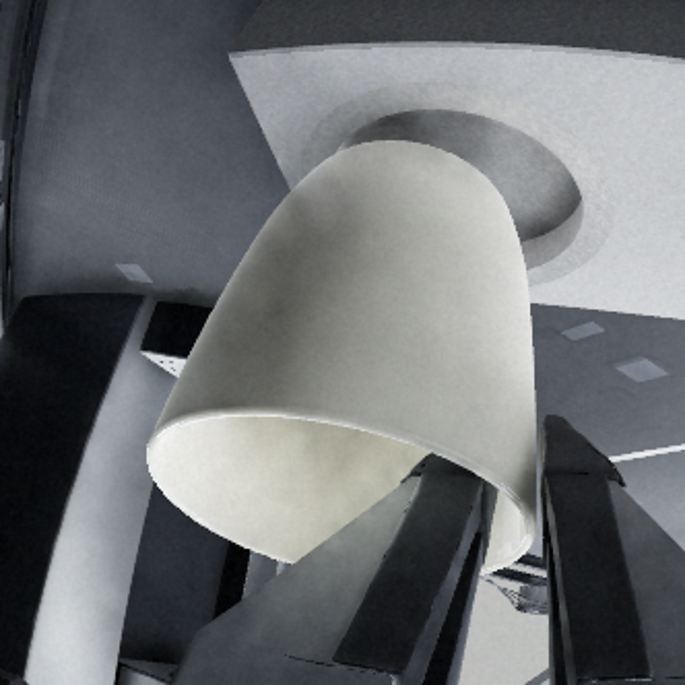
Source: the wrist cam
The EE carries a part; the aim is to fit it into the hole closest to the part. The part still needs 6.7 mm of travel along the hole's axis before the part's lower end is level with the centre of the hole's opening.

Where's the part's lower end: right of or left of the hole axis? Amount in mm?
Left, 11.7 mm
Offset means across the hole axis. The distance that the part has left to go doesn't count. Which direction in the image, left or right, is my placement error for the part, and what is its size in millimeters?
Left, 11.7 mm
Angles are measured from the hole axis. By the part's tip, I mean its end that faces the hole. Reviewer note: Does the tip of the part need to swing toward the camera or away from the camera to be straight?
The tip needs to swing 12° toward the camera.
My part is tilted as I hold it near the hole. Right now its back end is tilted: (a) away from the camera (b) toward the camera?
b
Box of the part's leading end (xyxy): [302, 137, 511, 298]
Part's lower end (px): (404, 226)
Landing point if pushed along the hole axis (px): (409, 208)
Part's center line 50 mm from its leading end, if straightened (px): (362, 390)
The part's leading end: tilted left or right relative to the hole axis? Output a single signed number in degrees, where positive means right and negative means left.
-1
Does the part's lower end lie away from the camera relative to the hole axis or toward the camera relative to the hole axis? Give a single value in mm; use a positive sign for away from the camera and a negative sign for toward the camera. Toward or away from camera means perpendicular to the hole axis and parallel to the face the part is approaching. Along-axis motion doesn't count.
+6.4
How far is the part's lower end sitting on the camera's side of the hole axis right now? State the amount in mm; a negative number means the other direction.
-6.4
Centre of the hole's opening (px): (453, 204)
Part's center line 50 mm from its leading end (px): (368, 370)
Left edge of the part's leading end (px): (301, 204)
